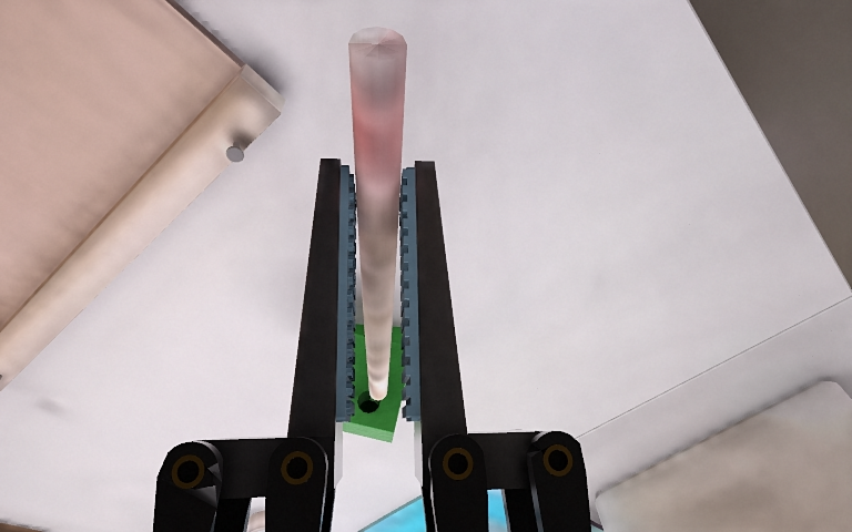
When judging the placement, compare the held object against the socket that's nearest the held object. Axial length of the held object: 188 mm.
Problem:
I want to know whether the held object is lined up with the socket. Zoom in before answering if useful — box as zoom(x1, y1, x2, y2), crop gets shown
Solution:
zoom(300, 340, 420, 460)
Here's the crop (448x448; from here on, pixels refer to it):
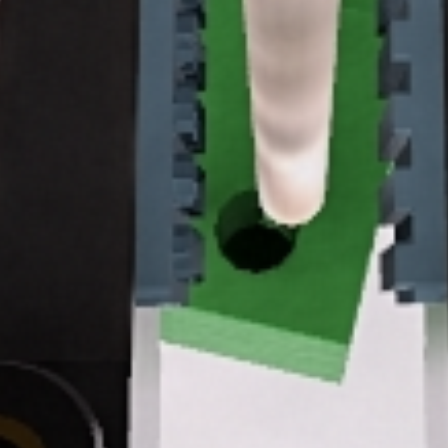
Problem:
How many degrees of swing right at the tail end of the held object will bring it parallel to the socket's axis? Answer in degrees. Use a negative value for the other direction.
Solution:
1
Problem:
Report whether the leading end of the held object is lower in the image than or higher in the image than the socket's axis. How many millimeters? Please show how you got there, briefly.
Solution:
Leading end at (291, 192), socket at (256, 229)
Gap along the axis ≈ 7.6 mm
Pushed straight in, it lands at (291, 206)
Its miss has a component of 23.7 px up in the image
Scale that way ≈ 7.63 px/mm
Offset = 23.7 / 7.63 = 3.1 mm
Final answer: 3.1 mm higher
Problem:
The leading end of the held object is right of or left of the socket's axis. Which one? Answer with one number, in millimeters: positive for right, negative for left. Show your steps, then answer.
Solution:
Leading end at (291, 192), socket at (256, 229)
Gap along the axis ≈ 7.6 mm
Pushed straight in, it lands at (291, 206)
Its miss has a component of 33.5 px right
Scale that way ≈ 7.56 px/mm
Offset = 33.5 / 7.56 = 4.4 mm
Final answer: 4.4
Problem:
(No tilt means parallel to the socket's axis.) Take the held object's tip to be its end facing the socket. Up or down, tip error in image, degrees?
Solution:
Down 6°
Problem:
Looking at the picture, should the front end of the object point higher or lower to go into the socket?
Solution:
higher
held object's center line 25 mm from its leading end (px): (291, 118)
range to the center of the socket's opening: 27.4 cm
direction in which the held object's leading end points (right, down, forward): [-0.07, 0.55, 0.83]
